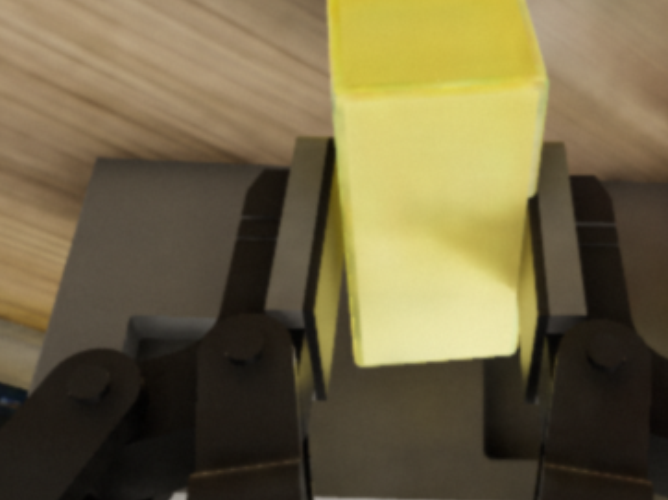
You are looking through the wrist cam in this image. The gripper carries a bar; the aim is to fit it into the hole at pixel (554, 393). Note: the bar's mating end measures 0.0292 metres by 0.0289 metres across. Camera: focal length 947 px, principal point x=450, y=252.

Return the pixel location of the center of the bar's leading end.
x=429, y=302

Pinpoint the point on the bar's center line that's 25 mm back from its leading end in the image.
x=430, y=207

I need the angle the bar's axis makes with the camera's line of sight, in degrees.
40

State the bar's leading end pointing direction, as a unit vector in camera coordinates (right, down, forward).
[-0.02, 0.68, 0.73]

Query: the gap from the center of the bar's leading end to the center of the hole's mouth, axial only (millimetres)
27

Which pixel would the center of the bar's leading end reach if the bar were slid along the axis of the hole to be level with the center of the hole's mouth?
x=424, y=368

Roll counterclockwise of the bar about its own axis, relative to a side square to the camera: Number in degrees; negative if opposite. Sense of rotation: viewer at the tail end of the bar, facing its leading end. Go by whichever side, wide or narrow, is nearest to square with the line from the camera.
6

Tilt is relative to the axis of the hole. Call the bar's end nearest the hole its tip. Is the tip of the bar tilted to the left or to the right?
The tip is tilted to the right.

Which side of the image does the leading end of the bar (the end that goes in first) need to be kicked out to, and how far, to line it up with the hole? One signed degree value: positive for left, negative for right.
4°

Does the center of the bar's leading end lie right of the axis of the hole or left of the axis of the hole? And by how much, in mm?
28 mm left

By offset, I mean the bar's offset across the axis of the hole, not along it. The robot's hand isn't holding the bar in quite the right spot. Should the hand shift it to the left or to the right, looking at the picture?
It should shift it to the right.

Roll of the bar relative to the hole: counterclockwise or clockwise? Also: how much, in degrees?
7 deg counterclockwise

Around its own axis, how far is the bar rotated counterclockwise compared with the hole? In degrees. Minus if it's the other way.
7

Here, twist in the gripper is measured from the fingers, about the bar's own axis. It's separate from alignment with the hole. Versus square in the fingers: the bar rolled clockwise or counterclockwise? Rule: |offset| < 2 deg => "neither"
counterclockwise

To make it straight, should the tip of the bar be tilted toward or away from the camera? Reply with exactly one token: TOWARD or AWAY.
AWAY
